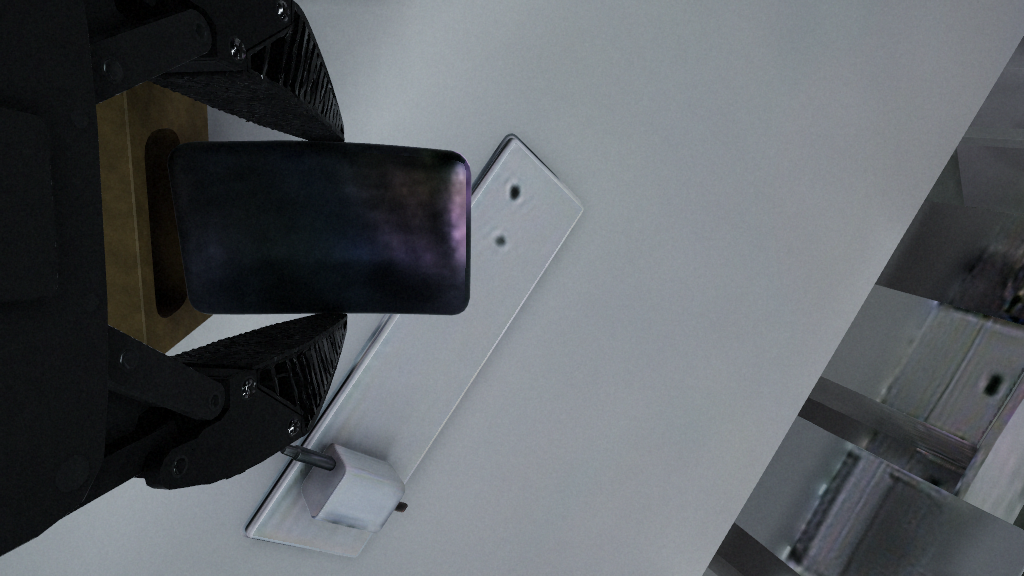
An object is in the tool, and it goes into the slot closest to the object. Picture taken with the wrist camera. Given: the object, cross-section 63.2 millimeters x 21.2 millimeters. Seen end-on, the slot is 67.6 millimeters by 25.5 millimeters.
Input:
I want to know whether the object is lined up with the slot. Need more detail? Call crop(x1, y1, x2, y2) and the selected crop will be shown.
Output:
crop(0, 0, 570, 570)
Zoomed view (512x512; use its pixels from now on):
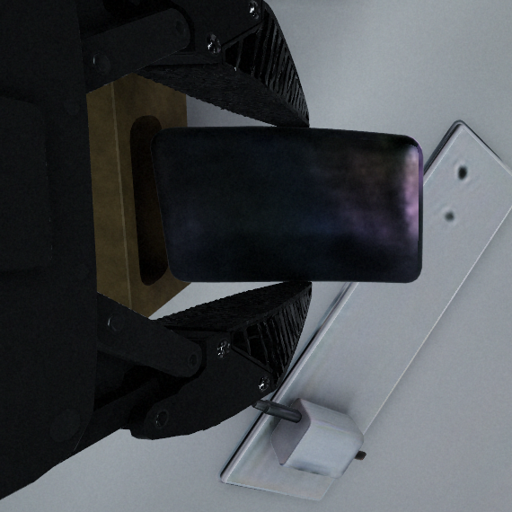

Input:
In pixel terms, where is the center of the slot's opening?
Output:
(151, 202)

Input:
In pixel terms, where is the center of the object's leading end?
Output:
(163, 204)

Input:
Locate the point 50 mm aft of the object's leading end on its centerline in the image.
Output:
(290, 206)

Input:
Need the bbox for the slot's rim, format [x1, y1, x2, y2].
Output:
[129, 114, 169, 284]

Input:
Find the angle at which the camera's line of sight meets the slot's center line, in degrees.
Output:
65 degrees

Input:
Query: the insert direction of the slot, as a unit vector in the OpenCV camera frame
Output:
[-0.99, -0.08, -0.14]

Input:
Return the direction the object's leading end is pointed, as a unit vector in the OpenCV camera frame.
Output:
[-1.00, -0.02, -0.07]

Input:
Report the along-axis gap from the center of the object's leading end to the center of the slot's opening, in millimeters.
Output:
4.5 mm

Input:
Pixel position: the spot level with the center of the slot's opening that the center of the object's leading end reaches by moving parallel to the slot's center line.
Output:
(151, 203)

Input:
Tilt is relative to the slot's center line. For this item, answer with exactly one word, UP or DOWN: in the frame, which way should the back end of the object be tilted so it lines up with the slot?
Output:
DOWN

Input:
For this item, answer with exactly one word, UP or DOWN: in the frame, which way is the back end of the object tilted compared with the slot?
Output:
UP

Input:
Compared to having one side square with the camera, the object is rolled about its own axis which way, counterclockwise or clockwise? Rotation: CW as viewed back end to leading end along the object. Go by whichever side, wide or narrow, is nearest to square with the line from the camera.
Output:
counterclockwise

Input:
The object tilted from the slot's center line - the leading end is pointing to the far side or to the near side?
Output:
far side

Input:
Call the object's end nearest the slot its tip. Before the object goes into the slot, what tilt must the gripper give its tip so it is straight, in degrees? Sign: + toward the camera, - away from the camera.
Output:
+4°

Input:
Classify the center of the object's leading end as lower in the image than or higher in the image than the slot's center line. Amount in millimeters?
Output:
lower, 0.3 mm
